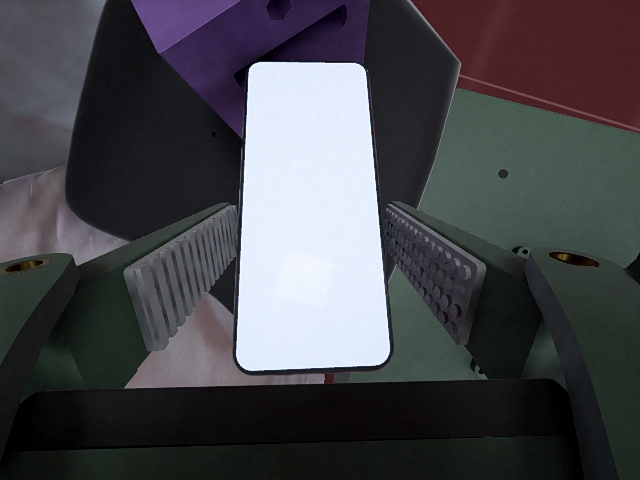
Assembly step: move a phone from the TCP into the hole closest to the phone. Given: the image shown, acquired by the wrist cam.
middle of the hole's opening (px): (290, 49)
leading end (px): (307, 65)
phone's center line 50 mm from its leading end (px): (309, 141)
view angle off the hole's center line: 49.9 degrees
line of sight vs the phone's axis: 41.1 degrees
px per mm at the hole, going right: 1.8
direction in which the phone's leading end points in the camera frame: [-0.03, -0.97, 0.22]
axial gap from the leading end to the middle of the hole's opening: 14.9 mm
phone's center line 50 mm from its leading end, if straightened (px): (348, 138)
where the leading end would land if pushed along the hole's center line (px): (295, 44)
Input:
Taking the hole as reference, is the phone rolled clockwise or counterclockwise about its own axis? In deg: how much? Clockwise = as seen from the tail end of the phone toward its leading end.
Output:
clockwise, 11.1 degrees
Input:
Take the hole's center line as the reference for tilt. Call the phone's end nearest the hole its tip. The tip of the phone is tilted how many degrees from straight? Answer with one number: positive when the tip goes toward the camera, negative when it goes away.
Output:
-17.4°
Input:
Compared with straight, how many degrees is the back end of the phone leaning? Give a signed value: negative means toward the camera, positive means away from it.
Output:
-17.4°
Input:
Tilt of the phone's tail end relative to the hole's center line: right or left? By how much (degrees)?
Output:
left, 21.8 degrees
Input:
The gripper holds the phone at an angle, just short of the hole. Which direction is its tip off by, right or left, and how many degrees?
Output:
Right, 21.8 degrees
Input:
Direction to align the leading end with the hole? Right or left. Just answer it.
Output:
left
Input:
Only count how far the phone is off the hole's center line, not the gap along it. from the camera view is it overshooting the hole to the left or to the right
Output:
to the right
